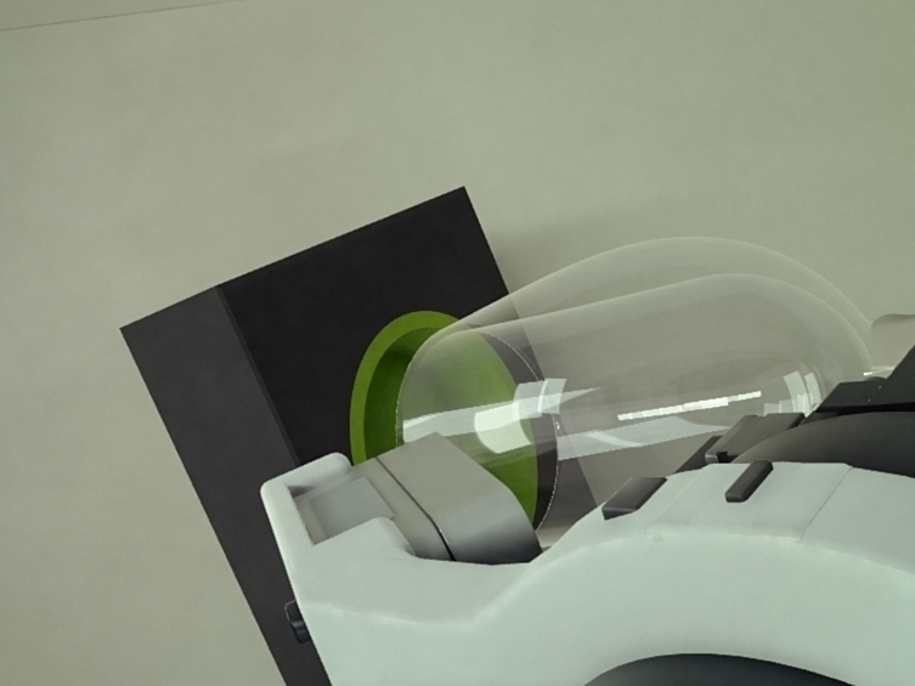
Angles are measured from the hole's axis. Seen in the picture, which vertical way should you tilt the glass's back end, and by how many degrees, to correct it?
Up, 2°
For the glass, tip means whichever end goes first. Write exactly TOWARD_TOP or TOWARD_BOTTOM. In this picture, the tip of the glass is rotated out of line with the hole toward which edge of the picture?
TOWARD_TOP
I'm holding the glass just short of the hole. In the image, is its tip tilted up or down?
Up
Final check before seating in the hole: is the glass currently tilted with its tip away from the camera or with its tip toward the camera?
It is tilted with its tip 5° away from the camera.
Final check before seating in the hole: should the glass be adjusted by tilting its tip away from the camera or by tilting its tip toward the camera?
It should be adjusted by tilting its tip 5° toward the camera.
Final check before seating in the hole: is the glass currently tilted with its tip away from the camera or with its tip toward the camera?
It is tilted with its tip 5° away from the camera.
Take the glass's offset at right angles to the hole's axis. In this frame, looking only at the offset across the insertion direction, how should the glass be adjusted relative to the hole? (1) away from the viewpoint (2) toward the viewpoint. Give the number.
1
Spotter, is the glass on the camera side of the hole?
Yes
